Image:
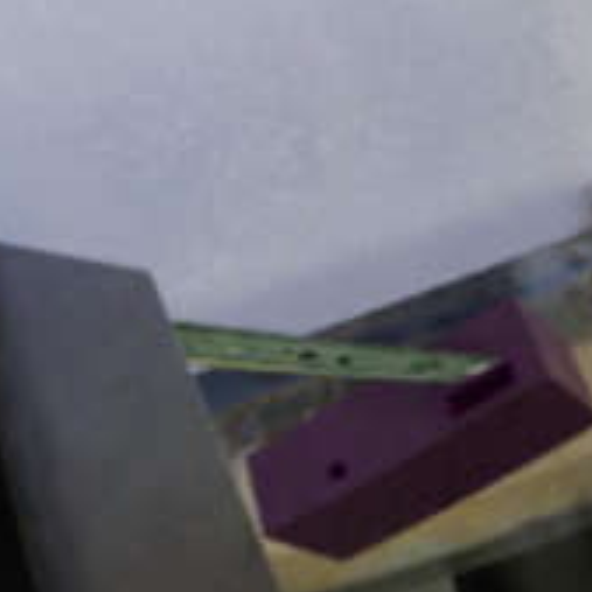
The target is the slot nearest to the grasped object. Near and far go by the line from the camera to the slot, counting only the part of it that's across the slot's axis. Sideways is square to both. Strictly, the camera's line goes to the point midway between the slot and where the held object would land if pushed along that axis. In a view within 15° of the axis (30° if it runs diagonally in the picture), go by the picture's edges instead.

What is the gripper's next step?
Tilt the grasped object's back end 14 degrees toward the top of the picture and 8 degrees away from the viewer, pivoting on its leading end. Turn it 11 degrees anticlockwise, as seen from its back end. Shift the grasped object 0.0032 m toward the bottom of the picture and 0.0017 m toward the viewer. Then guide it straight in.
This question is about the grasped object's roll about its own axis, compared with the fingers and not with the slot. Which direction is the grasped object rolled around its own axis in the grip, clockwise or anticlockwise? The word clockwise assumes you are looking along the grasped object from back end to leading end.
Clockwise
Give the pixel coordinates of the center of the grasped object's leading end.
[478, 370]
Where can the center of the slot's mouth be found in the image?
[479, 389]
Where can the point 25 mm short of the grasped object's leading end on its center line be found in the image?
[418, 365]
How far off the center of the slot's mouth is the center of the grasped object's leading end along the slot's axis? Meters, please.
0.0025 m
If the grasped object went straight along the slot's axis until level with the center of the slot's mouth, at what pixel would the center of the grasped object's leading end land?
[483, 373]
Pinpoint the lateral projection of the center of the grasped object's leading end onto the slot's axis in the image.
[475, 386]
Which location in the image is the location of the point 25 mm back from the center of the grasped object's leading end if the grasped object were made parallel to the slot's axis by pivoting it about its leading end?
[423, 330]
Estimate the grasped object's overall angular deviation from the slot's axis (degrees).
16 degrees
